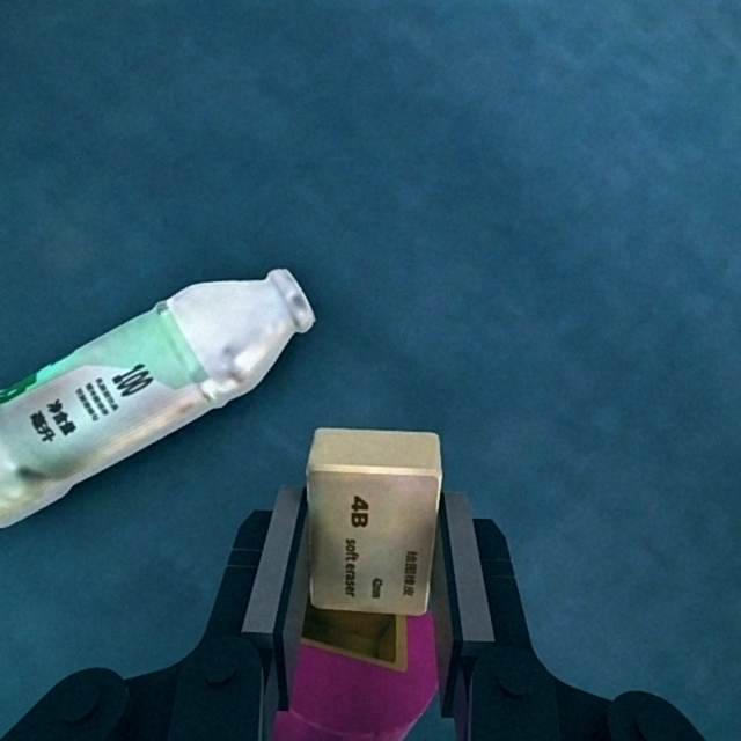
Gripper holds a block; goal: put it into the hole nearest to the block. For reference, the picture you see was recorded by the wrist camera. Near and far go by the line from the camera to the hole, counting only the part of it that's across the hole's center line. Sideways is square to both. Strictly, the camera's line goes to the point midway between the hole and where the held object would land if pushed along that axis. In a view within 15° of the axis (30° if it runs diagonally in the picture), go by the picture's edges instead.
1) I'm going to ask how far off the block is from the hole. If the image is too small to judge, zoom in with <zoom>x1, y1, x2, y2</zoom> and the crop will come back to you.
<zoom>220, 350, 600, 730</zoom>
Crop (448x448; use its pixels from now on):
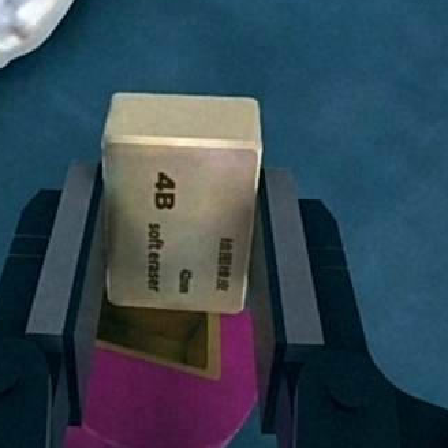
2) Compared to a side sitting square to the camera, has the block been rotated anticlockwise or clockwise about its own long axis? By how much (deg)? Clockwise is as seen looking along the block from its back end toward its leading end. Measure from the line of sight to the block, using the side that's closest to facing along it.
2° clockwise
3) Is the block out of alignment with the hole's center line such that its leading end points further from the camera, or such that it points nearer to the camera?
further
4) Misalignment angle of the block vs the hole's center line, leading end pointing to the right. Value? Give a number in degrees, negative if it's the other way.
+18
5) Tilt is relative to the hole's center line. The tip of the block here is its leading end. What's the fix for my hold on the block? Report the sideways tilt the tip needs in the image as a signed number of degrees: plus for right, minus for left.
-18°
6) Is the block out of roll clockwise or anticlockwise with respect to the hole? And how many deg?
0°
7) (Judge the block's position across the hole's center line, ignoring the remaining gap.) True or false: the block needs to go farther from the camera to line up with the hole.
True
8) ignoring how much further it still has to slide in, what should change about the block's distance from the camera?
make it farther
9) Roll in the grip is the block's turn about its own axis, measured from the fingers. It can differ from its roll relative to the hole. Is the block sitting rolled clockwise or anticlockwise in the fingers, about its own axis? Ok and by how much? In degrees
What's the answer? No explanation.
1° clockwise
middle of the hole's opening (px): (147, 322)
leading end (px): (177, 286)
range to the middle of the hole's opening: 16.5 cm
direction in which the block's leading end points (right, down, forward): [-0.01, 0.86, 0.51]
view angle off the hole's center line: 40°
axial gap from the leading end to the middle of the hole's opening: 18.9 mm
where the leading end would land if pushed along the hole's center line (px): (146, 341)
